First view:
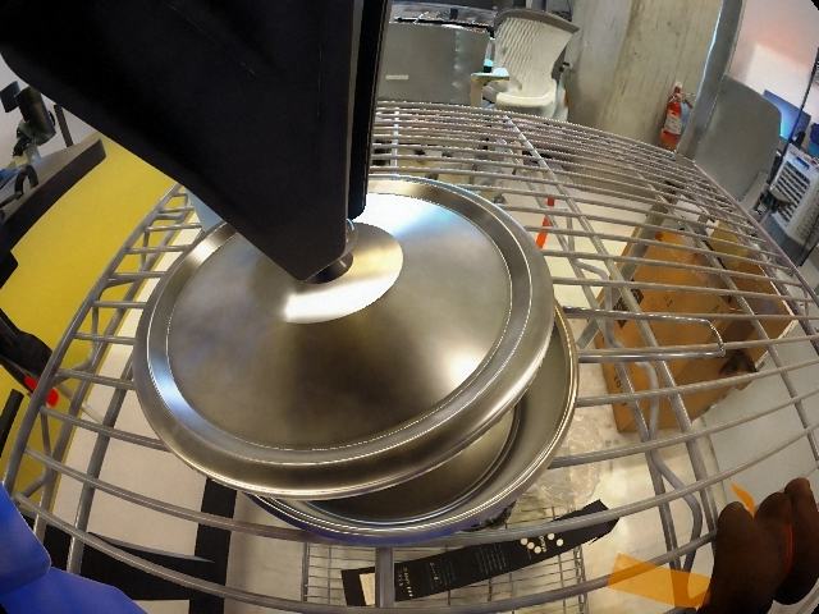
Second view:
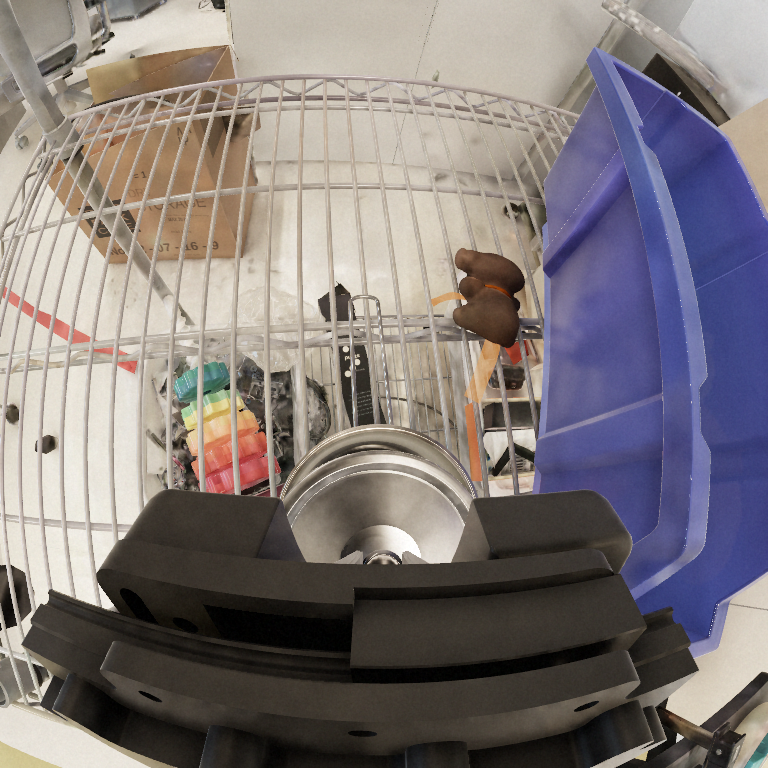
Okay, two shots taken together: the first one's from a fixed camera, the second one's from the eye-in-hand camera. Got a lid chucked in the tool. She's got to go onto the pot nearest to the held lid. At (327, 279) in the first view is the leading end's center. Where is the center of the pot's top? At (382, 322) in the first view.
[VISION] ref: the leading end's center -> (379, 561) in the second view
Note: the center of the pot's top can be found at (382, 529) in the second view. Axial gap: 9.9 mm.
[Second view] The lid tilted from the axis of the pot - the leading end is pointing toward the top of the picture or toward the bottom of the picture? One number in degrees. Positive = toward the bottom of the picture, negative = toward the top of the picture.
-6
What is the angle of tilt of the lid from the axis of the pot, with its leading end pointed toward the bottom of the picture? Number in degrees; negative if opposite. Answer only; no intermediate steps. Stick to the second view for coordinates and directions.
-6
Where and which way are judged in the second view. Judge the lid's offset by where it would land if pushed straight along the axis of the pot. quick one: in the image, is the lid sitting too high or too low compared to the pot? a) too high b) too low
b
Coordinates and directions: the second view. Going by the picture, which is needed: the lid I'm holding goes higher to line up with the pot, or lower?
higher
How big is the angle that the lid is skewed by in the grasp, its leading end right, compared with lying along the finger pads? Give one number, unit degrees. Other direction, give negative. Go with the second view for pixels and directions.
-7
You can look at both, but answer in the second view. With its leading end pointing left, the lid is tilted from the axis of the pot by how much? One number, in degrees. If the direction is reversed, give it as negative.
-2
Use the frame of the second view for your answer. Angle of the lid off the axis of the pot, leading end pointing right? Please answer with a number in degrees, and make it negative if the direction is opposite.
2
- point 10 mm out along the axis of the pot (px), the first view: (382, 293)
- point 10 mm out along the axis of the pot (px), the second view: (386, 531)
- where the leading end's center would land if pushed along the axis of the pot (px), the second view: (376, 556)
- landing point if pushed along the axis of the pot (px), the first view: (332, 308)
